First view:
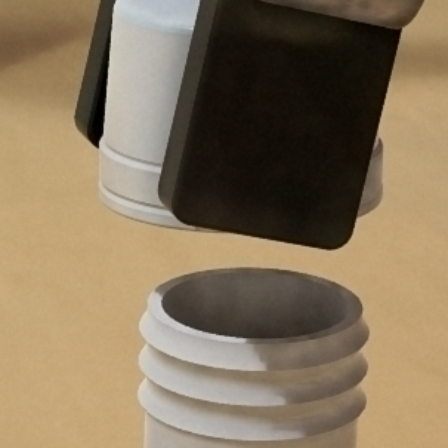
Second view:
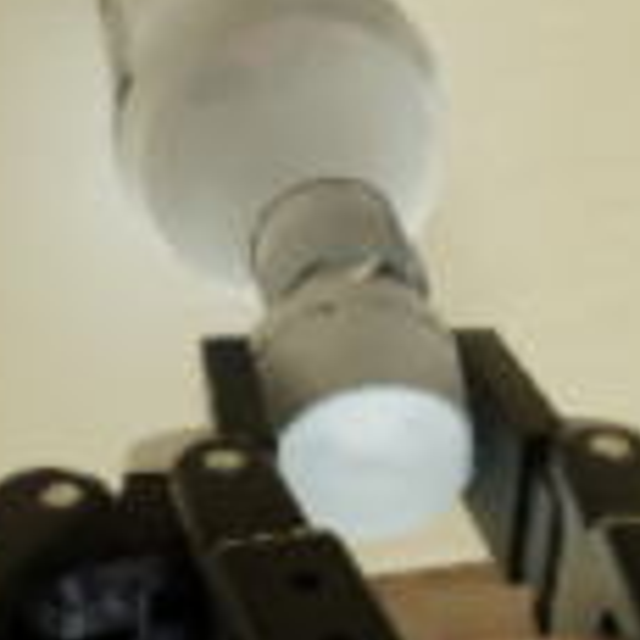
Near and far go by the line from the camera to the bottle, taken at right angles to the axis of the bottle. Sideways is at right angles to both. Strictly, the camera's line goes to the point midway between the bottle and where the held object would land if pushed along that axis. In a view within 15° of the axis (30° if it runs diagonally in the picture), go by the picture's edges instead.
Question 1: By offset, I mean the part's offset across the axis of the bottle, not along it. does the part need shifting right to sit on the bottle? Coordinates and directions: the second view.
yes
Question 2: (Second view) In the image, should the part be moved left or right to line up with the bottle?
Right
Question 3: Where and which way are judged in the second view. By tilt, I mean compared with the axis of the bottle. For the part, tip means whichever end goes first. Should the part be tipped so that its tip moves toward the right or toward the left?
Its tip should move toward the left.
